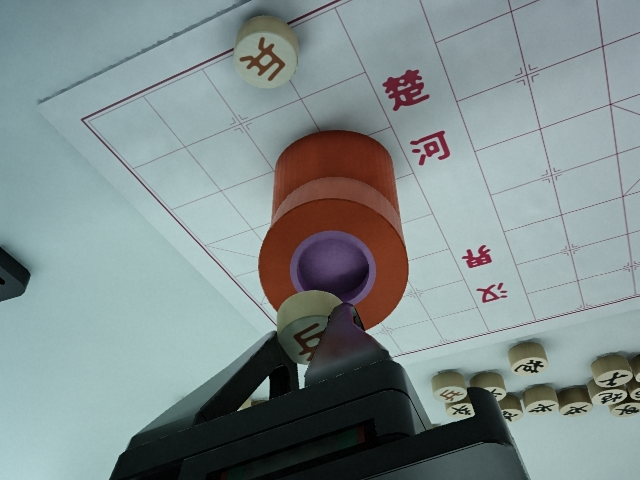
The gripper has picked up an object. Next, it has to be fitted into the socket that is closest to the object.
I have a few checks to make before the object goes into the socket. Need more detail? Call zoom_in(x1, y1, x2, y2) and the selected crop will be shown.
zoom_in(200, 200, 410, 410)
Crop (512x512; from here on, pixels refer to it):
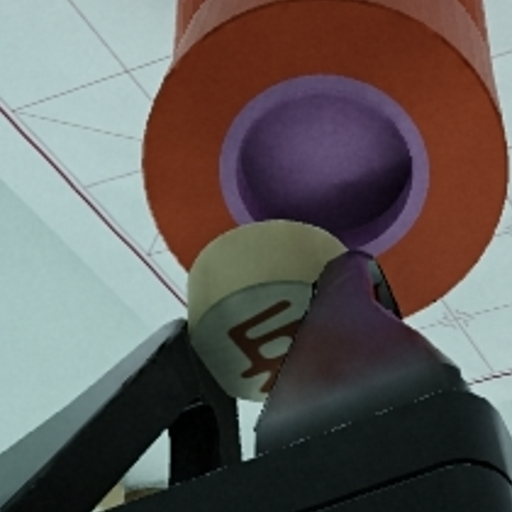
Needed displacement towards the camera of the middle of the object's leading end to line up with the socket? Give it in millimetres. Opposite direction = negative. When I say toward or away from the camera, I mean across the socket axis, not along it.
+9
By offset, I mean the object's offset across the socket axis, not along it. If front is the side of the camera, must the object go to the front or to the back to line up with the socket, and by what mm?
To the front, 9 mm.
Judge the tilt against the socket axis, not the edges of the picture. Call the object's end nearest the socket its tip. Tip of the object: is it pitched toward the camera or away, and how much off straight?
Toward, 16°
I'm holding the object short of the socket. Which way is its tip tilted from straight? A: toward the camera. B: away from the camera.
A
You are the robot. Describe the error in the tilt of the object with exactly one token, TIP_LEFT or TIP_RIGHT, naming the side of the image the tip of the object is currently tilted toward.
TIP_LEFT
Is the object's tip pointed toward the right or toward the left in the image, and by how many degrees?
Toward the left, 11°
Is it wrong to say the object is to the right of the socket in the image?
Yes
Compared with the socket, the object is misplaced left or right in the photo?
Left
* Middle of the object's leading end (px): [272, 280]
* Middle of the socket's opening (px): [323, 173]
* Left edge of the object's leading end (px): [185, 279]
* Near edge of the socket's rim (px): [335, 91]
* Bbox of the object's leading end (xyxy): [185, 216, 357, 340]
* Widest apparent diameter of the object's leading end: 172 px
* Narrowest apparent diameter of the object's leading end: 122 px
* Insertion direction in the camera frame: [0.07, -0.35, 0.94]
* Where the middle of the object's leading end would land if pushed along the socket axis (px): [282, 218]
